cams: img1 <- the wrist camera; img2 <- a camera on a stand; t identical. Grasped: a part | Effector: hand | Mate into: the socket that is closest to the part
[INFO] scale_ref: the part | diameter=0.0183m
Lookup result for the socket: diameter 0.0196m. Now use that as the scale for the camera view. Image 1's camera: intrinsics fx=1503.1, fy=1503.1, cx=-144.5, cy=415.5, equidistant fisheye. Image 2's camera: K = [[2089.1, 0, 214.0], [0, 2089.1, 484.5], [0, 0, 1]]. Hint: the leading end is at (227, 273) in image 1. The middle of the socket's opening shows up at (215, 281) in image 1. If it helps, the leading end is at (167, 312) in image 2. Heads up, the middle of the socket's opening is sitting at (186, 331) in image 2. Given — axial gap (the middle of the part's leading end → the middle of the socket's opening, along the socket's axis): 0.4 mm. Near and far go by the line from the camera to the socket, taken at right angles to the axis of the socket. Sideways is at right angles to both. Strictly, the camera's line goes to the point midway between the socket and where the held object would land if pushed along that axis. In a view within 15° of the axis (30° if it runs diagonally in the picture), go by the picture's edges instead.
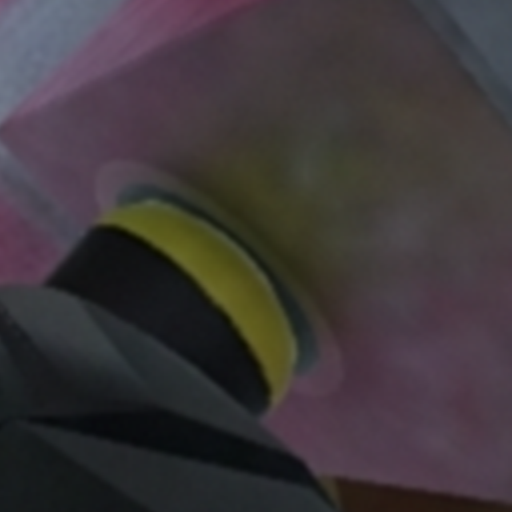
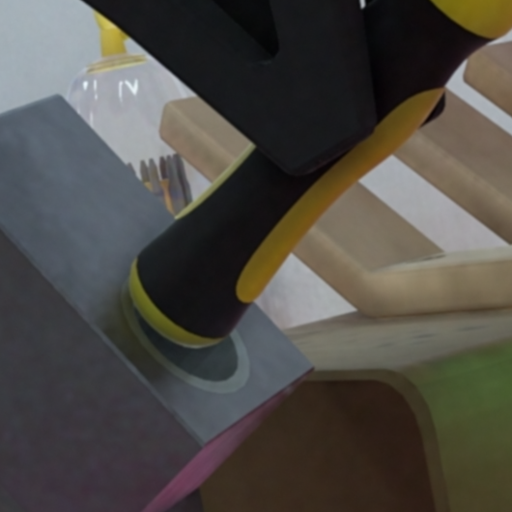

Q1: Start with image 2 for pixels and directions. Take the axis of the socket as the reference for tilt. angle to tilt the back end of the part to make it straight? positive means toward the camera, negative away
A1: -3°
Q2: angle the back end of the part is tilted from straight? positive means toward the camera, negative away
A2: +3°
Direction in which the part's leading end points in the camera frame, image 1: [0.73, -0.67, 0.11]
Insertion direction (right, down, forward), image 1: [0.69, -0.71, 0.11]
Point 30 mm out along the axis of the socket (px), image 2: (307, 199)
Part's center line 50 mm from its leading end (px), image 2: (369, 87)
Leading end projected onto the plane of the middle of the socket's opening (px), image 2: (166, 313)
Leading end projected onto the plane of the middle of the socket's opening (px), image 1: (230, 269)
